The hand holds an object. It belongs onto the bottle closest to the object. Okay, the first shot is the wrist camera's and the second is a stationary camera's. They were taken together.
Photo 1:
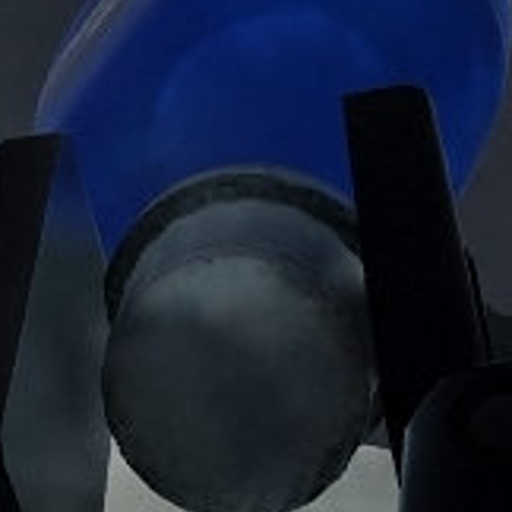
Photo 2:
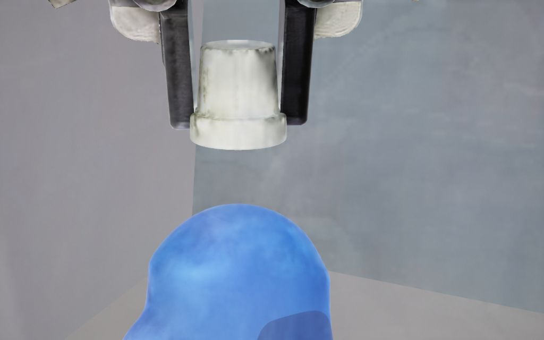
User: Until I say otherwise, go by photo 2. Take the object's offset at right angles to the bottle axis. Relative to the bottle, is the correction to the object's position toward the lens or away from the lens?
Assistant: Away from the lens

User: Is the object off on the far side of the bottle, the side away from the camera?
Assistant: No

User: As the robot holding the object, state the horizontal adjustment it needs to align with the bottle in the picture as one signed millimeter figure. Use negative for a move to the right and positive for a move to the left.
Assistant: -1 mm

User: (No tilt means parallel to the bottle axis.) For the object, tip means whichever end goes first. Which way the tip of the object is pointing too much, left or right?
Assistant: It points too much to the right.

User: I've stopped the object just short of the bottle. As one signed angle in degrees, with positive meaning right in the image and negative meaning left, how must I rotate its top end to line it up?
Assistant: 3°
